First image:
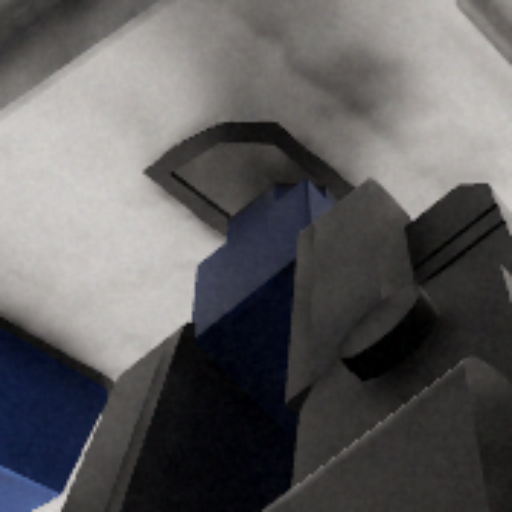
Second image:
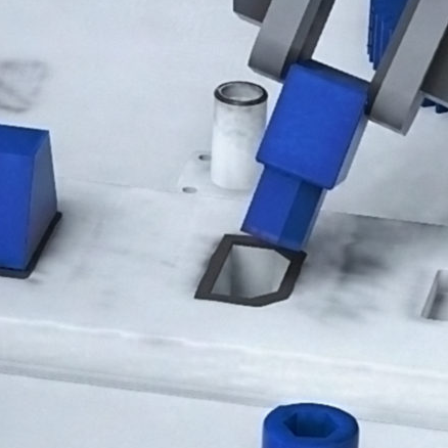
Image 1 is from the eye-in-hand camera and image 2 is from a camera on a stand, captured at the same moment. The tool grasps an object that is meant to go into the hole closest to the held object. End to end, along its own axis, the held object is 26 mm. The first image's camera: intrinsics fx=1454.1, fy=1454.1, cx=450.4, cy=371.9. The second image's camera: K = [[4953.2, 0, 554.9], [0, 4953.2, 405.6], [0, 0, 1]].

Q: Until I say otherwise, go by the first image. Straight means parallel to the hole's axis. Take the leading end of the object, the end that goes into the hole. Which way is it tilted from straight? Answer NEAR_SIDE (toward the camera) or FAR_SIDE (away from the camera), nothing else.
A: FAR_SIDE
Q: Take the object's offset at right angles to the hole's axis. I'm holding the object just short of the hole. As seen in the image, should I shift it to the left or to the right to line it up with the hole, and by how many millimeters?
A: To the left, 4.5 mm
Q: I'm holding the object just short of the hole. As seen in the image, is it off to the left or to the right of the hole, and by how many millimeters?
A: To the right, 4.5 mm
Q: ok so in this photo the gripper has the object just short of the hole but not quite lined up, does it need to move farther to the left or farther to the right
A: farther to the left
